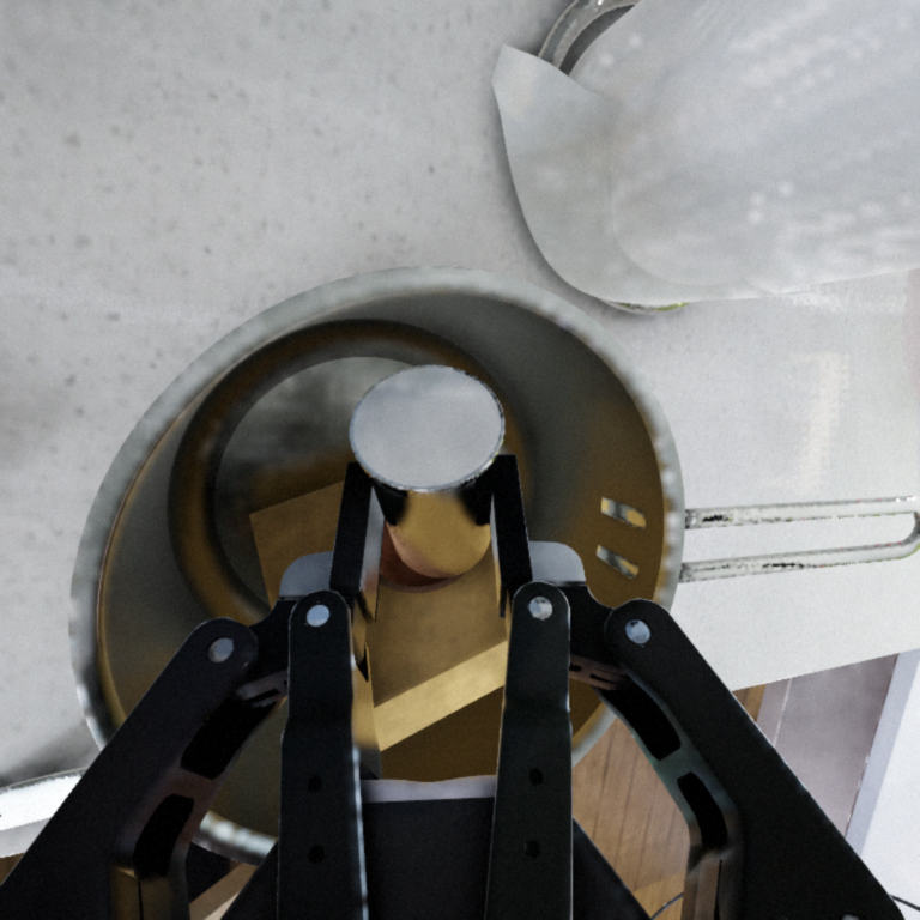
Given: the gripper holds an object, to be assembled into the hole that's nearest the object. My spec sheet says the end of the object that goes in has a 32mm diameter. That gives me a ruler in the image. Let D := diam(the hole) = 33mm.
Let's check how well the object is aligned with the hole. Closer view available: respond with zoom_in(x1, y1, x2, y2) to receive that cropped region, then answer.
zoom_in(250, 290, 610, 650)
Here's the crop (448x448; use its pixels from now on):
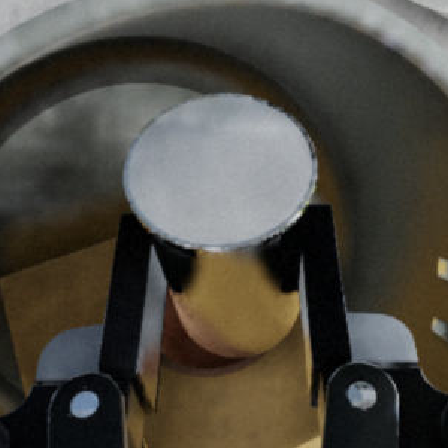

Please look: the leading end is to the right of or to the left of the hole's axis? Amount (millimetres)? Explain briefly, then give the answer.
Leading end at [239, 300], hole at [213, 316]
Gap along the axis ≈ 5.0 mm
Pushed straight in, it lands at [240, 312]
Its miss has a component of 27.7 px to the right
Scale that way ≈ 3.75 px/mm
Offset = 27.7 / 3.75 = 7.4 mm
Answer: Right, 7.4 mm

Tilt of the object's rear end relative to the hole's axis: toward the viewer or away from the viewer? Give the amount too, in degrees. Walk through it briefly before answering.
Leading end at [239, 300]
50 mm back along its center line: [224, 195]
If it were straight, that would be at [220, 142]
The difference has a component of 43.8 px toward the viewer
At about 2.92 px/mm, that's 43.8 / 2.92 = 15.0 mm
Its rear end leans asin(15.0 / 50) = 17° that way, so its leading end points away from the viewer
Answer: Toward, 17°
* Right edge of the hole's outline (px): [274, 307]
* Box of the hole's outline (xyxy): [151, 271, 274, 368]
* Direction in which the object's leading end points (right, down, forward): [0.03, 0.53, 0.85]
